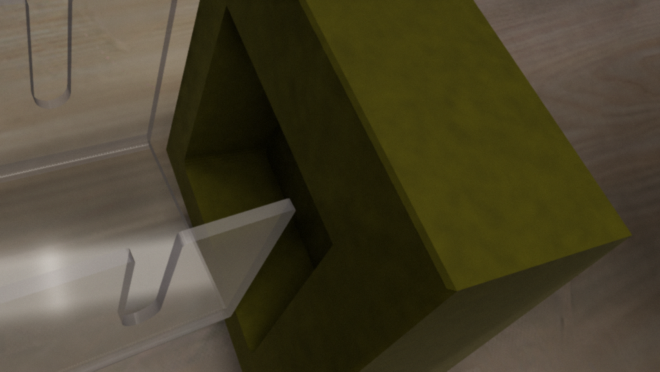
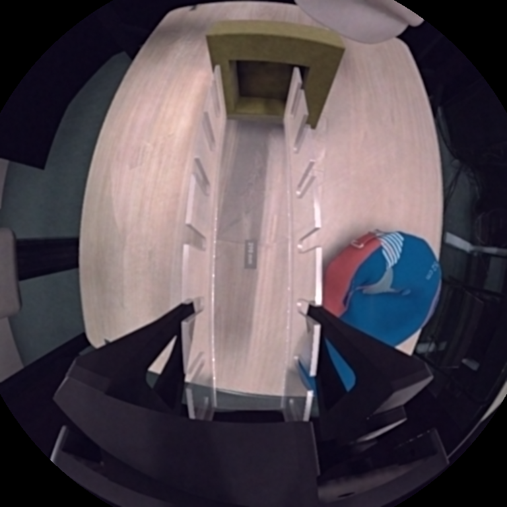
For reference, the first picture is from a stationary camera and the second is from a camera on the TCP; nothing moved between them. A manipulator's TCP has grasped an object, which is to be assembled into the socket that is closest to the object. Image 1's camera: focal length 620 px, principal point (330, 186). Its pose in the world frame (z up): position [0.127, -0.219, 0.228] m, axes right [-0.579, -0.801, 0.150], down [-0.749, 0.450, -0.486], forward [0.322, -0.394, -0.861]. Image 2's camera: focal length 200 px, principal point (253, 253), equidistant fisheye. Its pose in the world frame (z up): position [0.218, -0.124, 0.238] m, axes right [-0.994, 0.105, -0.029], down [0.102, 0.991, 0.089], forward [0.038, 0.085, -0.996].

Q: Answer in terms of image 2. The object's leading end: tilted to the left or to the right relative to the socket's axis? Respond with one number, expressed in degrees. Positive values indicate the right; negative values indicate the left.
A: -6
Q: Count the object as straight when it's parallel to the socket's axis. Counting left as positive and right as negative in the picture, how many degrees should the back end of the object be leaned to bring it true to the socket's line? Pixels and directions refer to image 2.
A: 6°
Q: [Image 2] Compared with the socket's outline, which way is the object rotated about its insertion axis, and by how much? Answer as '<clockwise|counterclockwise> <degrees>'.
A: clockwise 2
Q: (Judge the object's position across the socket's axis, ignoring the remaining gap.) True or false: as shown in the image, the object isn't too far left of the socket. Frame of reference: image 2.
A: False
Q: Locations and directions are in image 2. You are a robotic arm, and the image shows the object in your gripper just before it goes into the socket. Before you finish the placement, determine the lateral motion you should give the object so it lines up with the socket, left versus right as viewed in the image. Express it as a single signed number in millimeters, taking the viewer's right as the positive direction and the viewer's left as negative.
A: +10.1 mm
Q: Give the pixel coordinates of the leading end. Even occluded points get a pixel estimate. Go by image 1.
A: (204, 166)
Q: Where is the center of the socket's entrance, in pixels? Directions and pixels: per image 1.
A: (239, 194)
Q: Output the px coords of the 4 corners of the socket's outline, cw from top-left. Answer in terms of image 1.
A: (226, 5), (332, 244), (251, 356), (183, 163)
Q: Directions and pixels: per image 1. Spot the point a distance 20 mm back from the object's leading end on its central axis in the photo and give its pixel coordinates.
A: (132, 184)
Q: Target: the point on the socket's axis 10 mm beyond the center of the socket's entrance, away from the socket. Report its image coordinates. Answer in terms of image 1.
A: (204, 200)
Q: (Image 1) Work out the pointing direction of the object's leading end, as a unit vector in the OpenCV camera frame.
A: [0.82, -0.25, 0.52]
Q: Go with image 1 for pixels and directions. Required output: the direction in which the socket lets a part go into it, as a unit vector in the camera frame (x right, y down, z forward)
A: [0.86, -0.16, 0.49]
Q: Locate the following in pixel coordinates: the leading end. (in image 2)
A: (256, 92)
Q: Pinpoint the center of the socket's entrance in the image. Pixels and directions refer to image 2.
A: (267, 90)
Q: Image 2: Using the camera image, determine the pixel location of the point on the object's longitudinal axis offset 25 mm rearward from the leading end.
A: (255, 108)
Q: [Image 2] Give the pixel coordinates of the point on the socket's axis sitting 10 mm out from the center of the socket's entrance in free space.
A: (266, 95)
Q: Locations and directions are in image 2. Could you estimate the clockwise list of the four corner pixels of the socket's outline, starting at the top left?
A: (228, 59), (310, 66), (297, 118), (234, 112)
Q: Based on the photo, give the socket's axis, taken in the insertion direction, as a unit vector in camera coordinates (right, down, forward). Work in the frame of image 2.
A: [0.13, -0.98, 0.12]
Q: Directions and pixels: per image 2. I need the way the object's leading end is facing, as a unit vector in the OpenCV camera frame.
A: [0.02, -0.99, 0.11]
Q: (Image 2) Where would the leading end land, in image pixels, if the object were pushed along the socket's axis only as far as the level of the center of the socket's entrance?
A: (256, 88)
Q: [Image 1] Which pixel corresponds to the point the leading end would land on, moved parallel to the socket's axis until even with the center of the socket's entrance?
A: (228, 162)
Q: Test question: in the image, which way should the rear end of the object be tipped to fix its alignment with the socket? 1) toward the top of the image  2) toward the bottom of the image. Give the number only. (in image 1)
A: 1
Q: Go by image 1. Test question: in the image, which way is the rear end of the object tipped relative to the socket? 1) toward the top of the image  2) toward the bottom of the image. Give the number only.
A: 2
